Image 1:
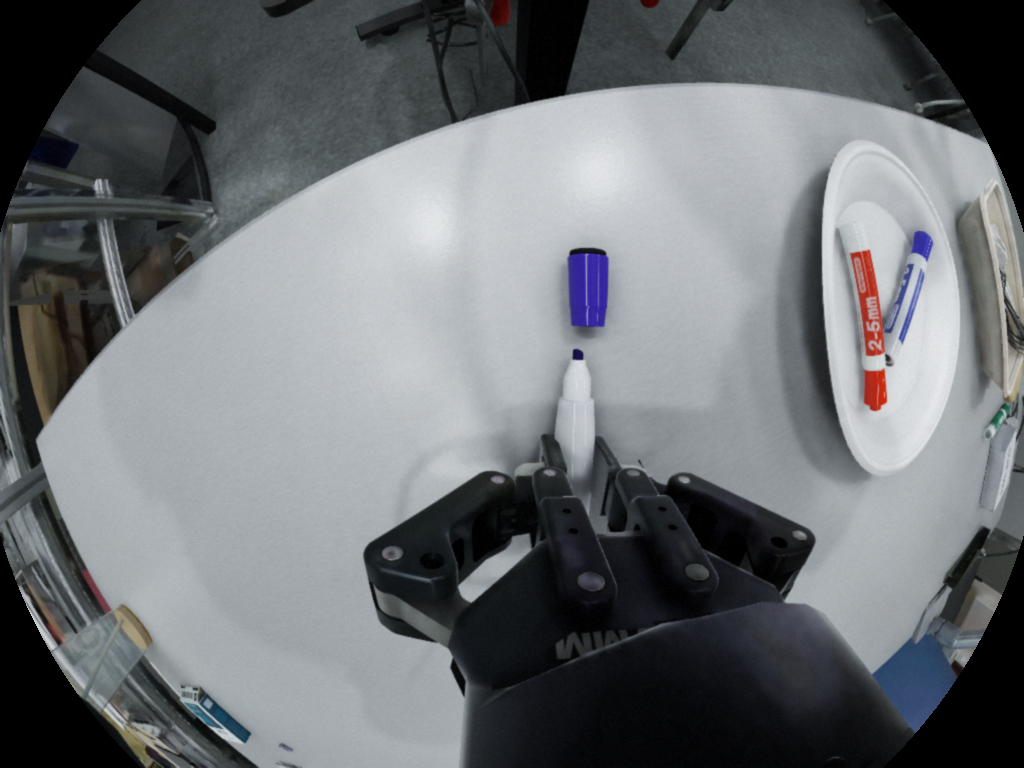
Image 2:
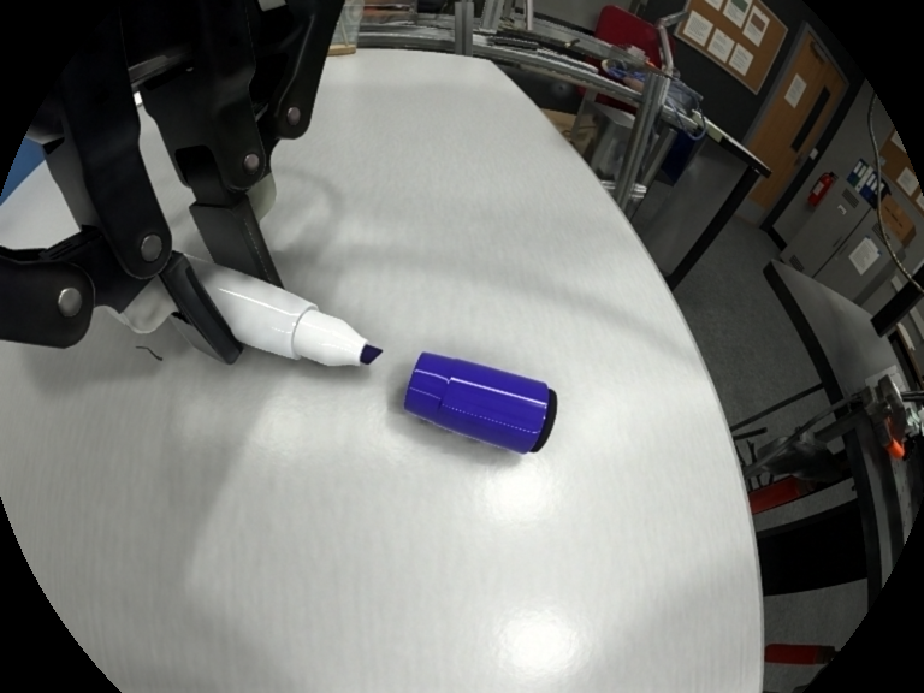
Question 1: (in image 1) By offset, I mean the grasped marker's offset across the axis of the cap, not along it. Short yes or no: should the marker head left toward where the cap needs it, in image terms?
No
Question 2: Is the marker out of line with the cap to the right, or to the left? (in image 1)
left
